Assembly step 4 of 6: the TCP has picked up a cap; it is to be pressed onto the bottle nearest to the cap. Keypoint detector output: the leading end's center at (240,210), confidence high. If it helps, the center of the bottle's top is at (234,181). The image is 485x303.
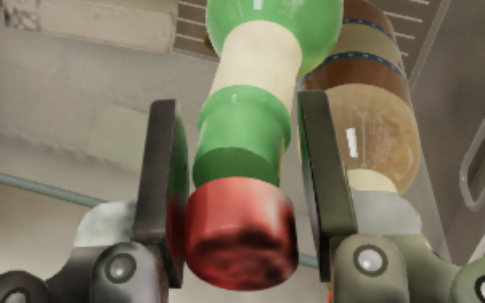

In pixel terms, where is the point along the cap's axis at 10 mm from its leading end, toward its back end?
(239,250)

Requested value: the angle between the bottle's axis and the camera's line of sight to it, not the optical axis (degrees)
44

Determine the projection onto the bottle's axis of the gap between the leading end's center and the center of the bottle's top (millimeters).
8.6

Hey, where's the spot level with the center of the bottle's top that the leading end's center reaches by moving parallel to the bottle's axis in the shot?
(243,183)

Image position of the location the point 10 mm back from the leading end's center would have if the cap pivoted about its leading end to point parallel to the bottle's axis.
(234,245)

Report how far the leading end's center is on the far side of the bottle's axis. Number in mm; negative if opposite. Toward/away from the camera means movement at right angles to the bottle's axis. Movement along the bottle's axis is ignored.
+0.2

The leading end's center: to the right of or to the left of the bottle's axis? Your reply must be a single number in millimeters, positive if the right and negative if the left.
+2.2

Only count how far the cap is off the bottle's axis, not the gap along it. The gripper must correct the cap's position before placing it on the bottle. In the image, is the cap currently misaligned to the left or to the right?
To the right

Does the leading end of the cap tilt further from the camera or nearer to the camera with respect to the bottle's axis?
nearer

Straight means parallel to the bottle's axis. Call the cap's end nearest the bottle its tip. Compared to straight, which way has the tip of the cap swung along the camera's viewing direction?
Toward the camera

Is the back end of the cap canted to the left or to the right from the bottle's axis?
right

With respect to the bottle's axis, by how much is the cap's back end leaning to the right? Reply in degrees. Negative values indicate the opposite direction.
+7
